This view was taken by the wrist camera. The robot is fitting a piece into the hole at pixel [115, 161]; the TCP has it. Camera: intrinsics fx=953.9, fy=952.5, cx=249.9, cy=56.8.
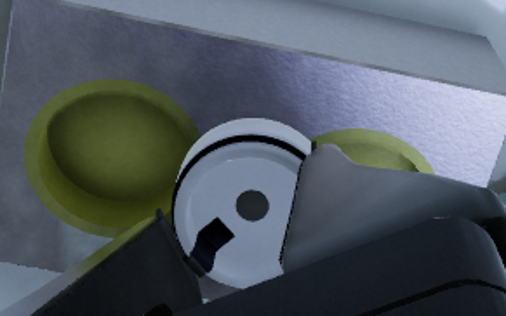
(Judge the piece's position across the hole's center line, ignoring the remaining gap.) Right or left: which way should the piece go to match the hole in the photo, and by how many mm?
Left, 25.1 mm
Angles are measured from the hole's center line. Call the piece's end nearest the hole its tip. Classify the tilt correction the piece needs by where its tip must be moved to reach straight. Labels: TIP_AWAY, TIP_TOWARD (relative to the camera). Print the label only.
TIP_TOWARD
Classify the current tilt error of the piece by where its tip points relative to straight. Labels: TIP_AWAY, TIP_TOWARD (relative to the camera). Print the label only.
TIP_AWAY
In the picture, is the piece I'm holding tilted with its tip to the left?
No
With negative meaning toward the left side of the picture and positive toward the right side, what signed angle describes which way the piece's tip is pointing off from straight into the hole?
+4°
